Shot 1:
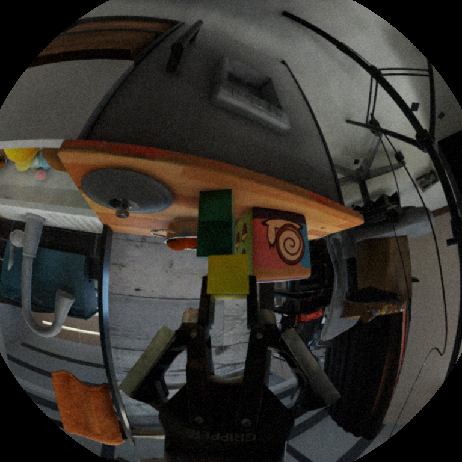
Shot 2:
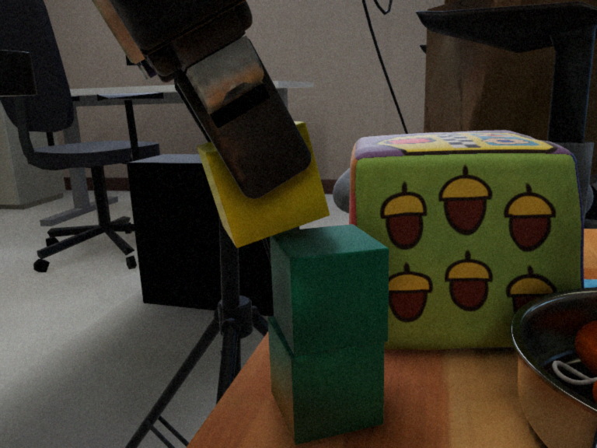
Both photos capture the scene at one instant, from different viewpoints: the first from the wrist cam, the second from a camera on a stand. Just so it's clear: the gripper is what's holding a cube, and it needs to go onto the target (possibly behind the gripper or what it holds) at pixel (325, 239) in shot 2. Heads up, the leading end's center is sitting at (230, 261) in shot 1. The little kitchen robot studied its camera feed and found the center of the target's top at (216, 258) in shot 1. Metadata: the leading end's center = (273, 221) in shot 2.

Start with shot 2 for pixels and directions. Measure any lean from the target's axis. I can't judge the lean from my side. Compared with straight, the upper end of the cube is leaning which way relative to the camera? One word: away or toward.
toward

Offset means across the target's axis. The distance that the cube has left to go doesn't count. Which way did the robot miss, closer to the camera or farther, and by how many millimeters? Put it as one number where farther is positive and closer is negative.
+9 mm

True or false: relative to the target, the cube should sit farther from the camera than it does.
False

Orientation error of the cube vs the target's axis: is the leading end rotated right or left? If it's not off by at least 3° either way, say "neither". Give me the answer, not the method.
Right

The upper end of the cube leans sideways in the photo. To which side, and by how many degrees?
Left, 13°
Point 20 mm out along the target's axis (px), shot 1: (216, 281)
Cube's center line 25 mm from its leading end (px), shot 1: (230, 292)
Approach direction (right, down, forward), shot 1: [0.00, -0.97, 0.26]
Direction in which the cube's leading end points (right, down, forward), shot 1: [0.00, -0.88, 0.48]
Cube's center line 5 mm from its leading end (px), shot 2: (268, 206)
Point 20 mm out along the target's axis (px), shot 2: (323, 173)
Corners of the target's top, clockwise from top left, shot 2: (268, 231), (353, 223), (390, 247), (290, 259)
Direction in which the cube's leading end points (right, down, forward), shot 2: [0.26, 0.92, 0.29]
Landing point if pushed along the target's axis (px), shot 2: (273, 232)
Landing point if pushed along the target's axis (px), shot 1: (230, 256)

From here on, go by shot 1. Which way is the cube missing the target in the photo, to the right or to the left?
It's missing it to the right.

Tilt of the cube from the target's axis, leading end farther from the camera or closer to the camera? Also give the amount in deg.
Farther, 13°
